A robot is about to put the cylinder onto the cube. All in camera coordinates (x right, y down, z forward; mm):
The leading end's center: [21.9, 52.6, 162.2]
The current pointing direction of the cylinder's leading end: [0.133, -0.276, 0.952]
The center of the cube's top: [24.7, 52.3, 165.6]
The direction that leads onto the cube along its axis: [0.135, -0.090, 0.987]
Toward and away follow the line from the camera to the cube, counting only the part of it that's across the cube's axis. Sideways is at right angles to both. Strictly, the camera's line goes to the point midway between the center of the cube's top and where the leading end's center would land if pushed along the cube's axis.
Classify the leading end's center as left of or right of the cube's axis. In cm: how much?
0.24 cm left

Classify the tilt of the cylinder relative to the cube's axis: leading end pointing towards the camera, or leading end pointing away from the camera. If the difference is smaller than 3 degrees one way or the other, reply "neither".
towards

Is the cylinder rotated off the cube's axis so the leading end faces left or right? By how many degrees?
0 degrees
